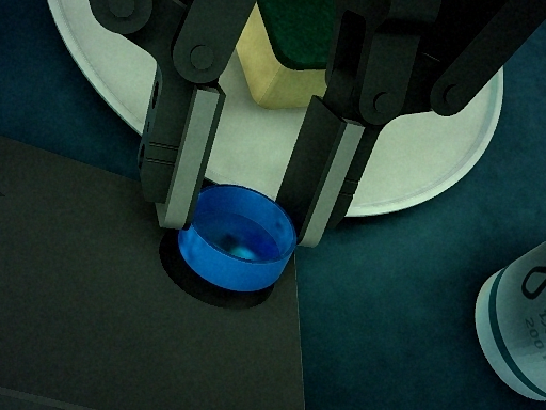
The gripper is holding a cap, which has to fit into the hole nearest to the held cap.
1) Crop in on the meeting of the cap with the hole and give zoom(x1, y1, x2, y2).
zoom(100, 190, 320, 410)
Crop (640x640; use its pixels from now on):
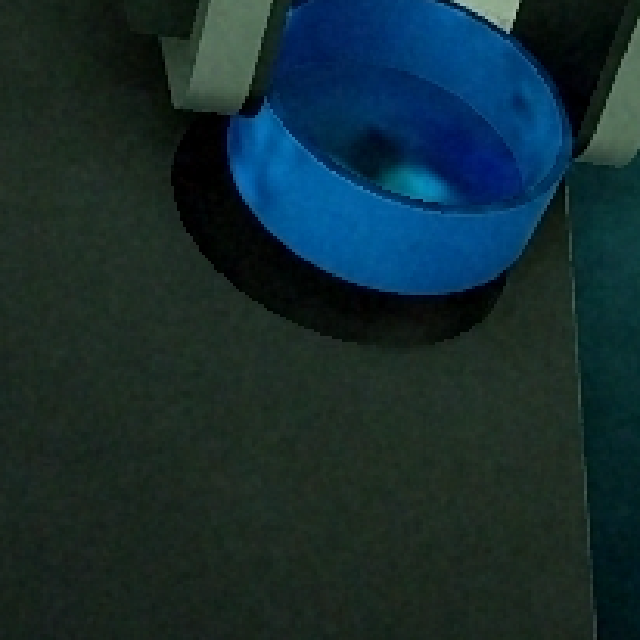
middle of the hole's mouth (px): (345, 211)
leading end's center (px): (382, 172)
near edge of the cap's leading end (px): (333, 277)
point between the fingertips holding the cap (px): (407, 32)
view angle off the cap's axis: 48°
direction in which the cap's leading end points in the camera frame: [-0.35, 0.73, 0.59]
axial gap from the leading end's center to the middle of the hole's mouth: 3 mm
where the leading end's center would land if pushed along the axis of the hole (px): (372, 193)
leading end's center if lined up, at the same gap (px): (355, 190)
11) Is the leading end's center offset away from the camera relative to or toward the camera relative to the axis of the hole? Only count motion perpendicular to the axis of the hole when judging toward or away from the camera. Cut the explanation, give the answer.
away
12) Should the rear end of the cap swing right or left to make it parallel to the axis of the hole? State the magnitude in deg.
right, 2°
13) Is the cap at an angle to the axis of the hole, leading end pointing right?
yes
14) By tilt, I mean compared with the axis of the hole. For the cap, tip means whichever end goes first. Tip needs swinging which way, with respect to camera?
Toward the camera.
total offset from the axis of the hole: 5 mm
